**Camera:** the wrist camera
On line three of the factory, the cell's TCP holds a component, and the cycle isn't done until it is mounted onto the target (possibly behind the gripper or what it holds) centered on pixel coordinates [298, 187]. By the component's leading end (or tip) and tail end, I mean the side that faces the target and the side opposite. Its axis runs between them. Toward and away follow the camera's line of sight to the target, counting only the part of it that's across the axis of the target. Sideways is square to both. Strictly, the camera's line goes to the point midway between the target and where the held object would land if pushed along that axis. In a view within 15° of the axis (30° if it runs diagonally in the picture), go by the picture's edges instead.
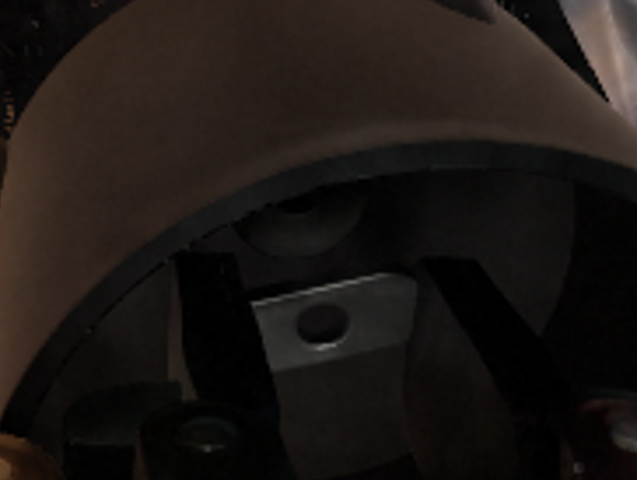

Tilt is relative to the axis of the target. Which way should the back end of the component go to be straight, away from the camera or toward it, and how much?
Toward the camera, 5.4 degrees.
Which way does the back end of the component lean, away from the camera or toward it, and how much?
Away from the camera, 5.4 degrees.
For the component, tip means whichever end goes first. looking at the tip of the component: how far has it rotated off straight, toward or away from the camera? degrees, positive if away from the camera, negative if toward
-5.4°
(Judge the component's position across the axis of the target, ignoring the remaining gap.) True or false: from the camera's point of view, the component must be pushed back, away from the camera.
False
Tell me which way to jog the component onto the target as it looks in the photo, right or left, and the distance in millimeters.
Right, 3.7 millimeters
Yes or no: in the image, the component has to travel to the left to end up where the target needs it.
No
